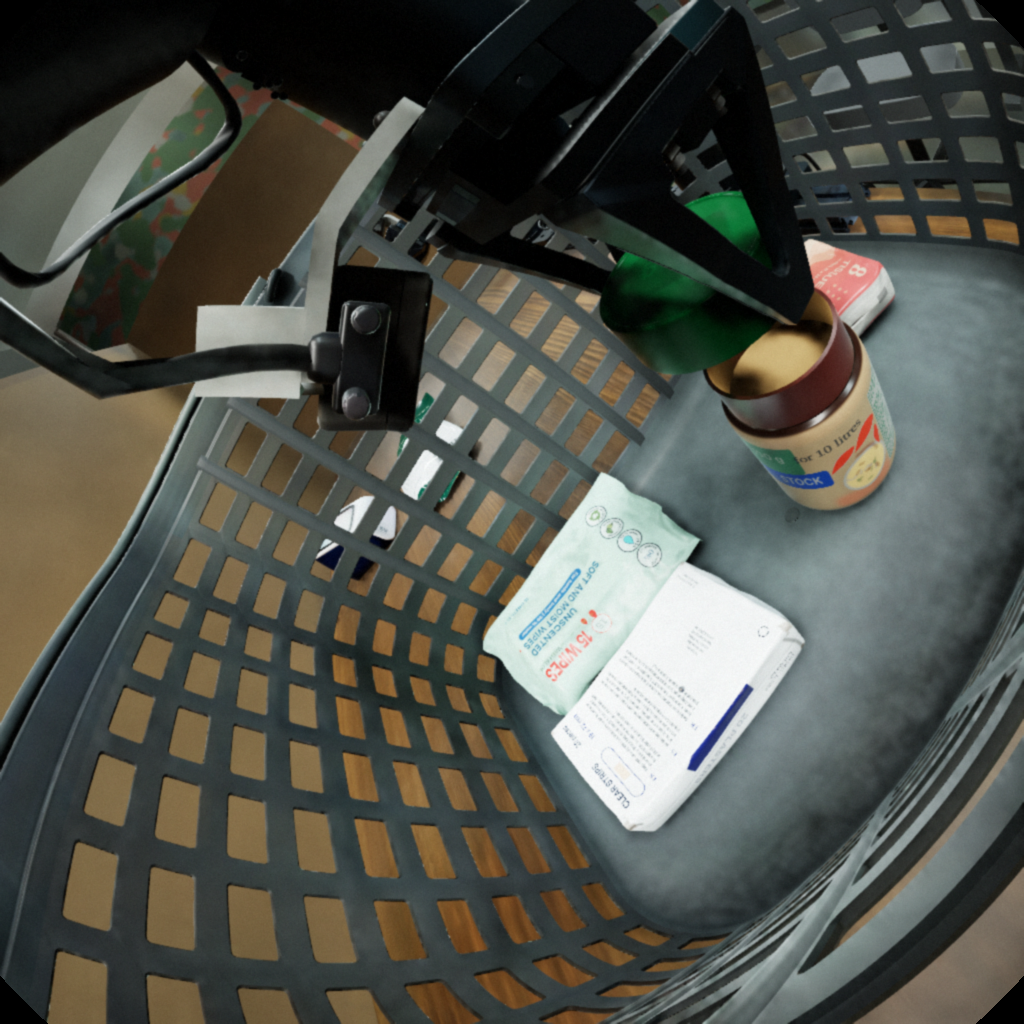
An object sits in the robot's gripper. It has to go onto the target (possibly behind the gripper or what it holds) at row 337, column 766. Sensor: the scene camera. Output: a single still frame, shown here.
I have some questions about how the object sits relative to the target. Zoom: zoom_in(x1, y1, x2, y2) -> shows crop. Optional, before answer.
zoom_in(590, 200, 960, 570)
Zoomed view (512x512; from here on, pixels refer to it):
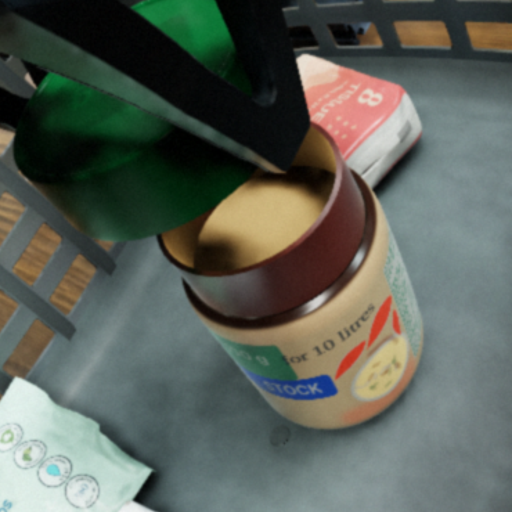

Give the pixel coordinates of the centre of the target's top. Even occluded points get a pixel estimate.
[243, 189]

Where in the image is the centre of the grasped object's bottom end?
[167, 135]

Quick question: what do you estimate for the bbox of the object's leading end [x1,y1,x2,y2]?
[62, 46, 289, 241]

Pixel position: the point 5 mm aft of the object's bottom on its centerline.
[156, 120]

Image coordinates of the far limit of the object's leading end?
[130, 85]

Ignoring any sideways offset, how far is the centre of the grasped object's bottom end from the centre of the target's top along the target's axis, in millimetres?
29.7 mm

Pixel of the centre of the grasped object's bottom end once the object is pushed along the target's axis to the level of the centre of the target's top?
[225, 211]

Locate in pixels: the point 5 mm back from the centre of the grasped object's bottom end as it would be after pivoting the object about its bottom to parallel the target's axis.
[156, 120]

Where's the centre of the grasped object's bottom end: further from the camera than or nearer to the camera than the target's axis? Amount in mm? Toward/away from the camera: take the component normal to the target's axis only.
nearer, 3.4 mm

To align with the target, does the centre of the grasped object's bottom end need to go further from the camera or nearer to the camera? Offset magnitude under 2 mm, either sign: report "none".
further

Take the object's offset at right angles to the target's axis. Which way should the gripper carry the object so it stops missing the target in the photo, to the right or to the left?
It should carry it to the right.

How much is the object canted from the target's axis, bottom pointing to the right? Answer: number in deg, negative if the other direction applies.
-0.5

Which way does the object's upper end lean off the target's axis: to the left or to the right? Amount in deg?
right, 0.5 deg

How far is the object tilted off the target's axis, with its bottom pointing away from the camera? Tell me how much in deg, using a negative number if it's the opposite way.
0.9
